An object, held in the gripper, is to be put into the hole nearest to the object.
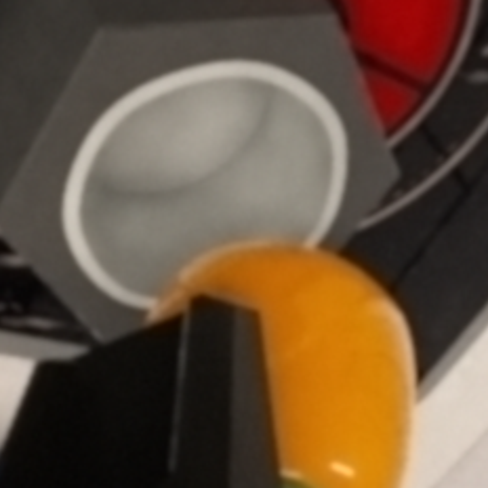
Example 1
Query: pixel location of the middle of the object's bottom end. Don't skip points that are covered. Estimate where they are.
(284, 310)
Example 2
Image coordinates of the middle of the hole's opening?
(210, 199)
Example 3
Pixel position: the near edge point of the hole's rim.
(156, 94)
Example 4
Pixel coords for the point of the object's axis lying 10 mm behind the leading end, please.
(274, 369)
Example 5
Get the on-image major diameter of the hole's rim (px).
268 px
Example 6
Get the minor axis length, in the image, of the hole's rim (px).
211 px
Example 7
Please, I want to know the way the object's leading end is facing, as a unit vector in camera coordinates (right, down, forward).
[0.11, -0.85, 0.52]
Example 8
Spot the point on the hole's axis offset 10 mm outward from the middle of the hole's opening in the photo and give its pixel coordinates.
(232, 242)
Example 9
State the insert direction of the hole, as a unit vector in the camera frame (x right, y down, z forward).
[-0.37, -0.74, 0.56]
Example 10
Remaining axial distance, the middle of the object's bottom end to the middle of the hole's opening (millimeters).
22.3 mm
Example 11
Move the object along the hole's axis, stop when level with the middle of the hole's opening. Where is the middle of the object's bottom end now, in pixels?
(232, 210)
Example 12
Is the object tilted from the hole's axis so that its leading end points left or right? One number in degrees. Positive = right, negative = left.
28.5
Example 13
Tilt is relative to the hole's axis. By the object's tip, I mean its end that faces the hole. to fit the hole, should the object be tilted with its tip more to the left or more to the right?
left
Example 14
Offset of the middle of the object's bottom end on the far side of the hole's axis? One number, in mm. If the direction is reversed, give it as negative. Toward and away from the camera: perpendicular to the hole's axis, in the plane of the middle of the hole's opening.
3.8
